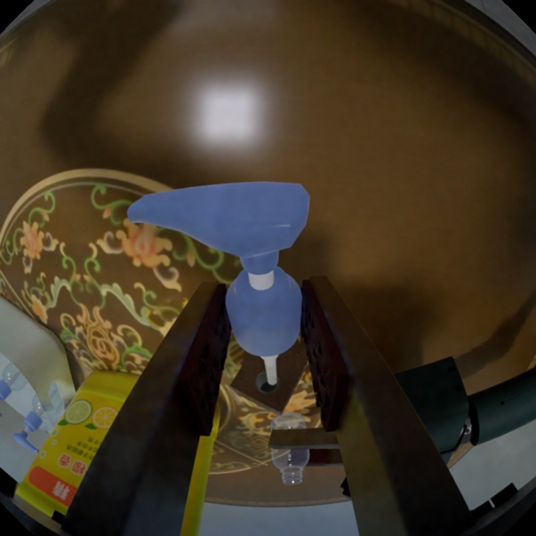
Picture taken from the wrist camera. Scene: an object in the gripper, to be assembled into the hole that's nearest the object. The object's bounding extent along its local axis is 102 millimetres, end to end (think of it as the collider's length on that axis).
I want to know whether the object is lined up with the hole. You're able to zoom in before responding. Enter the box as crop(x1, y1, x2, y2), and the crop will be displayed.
crop(230, 330, 330, 430)
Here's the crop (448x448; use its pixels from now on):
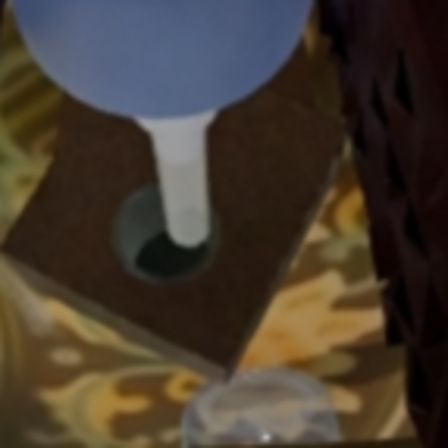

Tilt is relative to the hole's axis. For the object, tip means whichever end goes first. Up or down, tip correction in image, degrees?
Up 4.8°

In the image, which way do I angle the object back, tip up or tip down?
Tip up

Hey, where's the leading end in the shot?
[188, 226]

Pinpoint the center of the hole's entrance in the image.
[166, 233]

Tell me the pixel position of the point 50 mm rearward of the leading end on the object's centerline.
[167, 31]

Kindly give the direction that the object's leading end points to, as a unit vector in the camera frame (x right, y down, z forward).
[0.05, 0.68, 0.73]

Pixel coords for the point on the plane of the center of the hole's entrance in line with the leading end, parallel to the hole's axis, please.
[189, 228]
